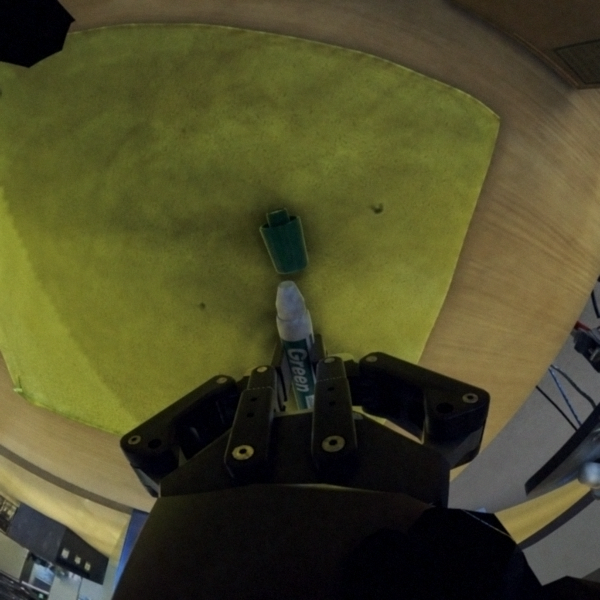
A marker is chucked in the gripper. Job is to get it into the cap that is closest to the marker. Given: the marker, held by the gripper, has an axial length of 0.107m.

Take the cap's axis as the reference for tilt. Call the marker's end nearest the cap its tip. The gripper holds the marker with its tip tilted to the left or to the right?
The tip is tilted to the right.

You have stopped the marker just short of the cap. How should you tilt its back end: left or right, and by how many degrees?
Right, 5°

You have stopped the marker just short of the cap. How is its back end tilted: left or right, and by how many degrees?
Left, 5°

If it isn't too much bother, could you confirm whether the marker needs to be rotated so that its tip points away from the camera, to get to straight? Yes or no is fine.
Yes

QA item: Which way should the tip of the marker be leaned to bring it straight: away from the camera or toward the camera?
The tip should be leaned 2° away from the camera.

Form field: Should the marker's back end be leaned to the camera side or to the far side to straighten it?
The back end should be leaned 2° to the camera side.

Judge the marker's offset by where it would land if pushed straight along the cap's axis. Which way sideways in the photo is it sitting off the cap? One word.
left
